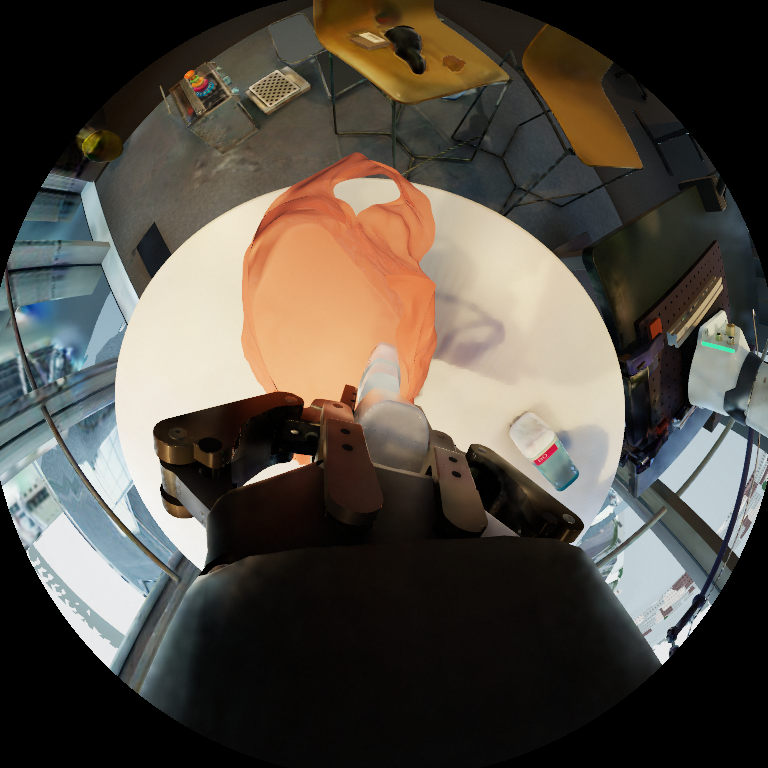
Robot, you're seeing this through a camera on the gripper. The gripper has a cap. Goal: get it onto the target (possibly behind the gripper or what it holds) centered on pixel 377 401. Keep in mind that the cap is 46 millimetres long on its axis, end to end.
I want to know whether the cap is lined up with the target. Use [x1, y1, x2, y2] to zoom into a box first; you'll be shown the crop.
[250, 290, 480, 520]
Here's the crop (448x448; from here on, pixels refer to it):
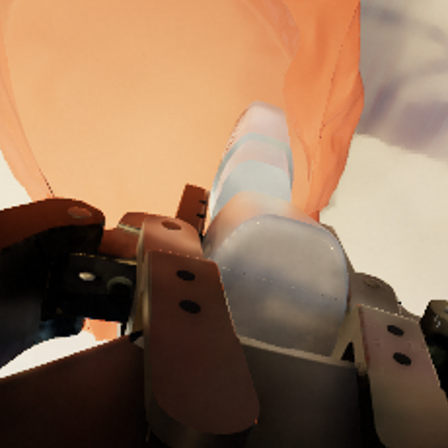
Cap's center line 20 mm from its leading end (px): (253, 297)

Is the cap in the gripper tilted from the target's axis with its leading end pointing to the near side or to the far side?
Far side

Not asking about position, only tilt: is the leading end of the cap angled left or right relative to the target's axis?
Left

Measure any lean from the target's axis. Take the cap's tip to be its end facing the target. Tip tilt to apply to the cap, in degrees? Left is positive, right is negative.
-5°
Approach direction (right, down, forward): [0.01, -0.32, 0.95]
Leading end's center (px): (247, 275)
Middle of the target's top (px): (249, 217)
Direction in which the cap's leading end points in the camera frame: [-0.10, -0.08, 0.99]
